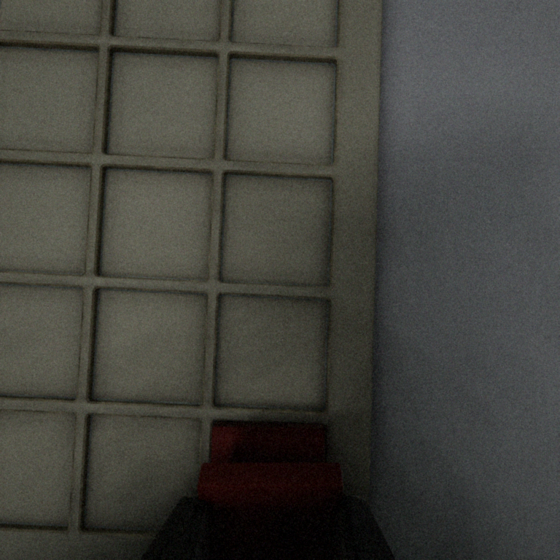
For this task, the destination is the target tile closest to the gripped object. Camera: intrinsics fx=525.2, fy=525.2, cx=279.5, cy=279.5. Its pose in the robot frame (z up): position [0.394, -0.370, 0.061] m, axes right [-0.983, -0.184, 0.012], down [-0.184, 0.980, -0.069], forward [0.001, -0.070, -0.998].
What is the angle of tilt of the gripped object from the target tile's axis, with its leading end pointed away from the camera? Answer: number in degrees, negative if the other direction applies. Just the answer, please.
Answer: -32
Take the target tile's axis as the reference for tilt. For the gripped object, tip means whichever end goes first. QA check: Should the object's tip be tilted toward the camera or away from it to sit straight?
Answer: The tip should be tilted 32° away from the camera.
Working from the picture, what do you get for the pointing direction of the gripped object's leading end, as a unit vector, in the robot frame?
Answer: [0.08, -0.53, -0.84]
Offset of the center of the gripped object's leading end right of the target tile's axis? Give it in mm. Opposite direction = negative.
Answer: 1
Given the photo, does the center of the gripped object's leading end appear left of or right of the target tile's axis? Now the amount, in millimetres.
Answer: 1 mm right
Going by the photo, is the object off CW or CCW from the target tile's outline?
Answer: It's off 2° CCW.
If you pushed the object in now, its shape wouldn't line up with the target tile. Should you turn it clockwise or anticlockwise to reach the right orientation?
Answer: Turn it clockwise.
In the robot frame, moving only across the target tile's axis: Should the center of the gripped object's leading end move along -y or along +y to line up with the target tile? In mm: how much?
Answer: 1 mm +y
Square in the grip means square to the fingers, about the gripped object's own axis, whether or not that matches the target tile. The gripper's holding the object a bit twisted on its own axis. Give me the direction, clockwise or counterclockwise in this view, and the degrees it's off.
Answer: Counterclockwise, 2°
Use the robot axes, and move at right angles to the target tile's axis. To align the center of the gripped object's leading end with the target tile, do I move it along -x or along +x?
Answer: +x
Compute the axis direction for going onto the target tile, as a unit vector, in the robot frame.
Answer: [0.00, 0.00, -1.00]
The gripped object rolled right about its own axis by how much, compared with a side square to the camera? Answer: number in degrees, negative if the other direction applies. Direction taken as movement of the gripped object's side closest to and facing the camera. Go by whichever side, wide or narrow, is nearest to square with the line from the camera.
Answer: -2
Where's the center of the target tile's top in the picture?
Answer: (267, 485)
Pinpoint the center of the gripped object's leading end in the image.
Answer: (272, 508)
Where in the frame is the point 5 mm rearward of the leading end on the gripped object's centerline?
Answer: (271, 532)
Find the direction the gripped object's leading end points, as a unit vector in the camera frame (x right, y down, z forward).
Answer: [0.01, -0.48, 0.88]
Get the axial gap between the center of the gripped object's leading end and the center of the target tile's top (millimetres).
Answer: 16
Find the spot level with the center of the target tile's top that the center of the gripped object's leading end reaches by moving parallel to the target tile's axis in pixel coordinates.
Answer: (272, 482)
